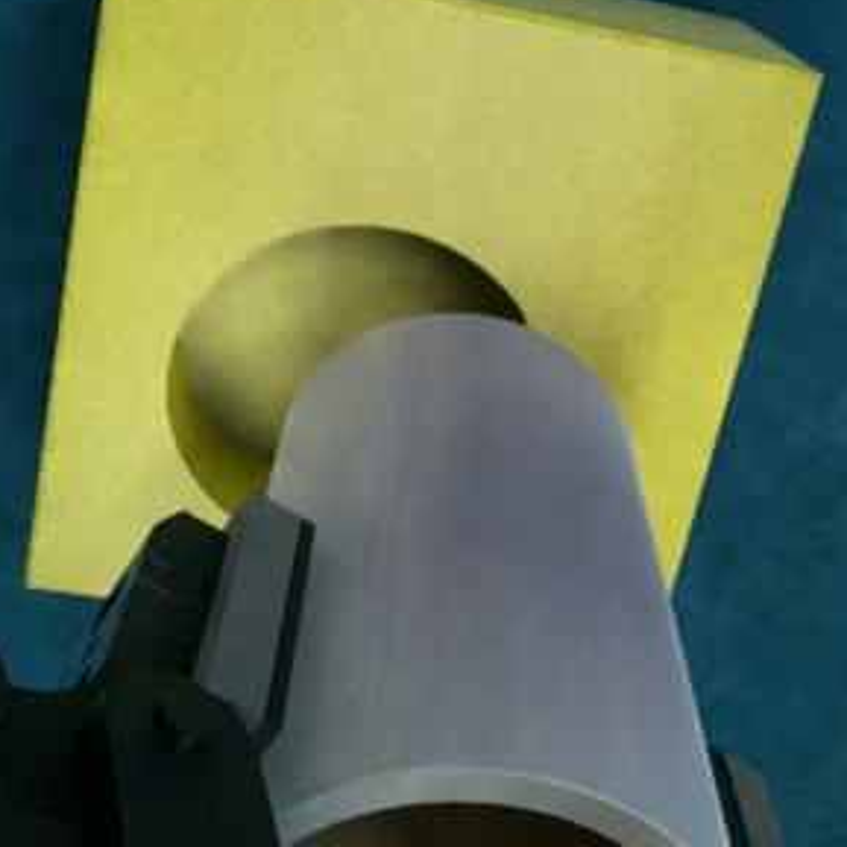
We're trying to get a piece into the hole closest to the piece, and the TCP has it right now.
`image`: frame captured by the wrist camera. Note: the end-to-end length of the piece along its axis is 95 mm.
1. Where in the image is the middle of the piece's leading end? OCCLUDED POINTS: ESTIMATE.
(456, 471)
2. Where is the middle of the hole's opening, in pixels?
(359, 399)
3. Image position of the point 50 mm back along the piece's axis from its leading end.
(457, 681)
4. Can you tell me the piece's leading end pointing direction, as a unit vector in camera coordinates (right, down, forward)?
[-0.03, -0.39, 0.92]
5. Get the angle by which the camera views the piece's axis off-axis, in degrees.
26 deg
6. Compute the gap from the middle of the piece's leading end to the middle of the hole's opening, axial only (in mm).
11.1 mm
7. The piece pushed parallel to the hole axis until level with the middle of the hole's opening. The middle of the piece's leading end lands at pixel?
(450, 437)
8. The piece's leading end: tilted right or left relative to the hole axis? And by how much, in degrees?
right, 5 deg
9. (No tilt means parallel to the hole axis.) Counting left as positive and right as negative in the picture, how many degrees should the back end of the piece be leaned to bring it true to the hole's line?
-5°
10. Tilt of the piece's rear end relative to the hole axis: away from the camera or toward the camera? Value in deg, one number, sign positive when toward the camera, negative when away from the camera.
0
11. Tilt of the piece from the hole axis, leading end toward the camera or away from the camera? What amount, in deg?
0 deg
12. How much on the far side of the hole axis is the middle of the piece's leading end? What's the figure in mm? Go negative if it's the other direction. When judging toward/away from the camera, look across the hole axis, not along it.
7.6
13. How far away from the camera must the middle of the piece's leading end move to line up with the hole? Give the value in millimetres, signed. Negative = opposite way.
-7.6
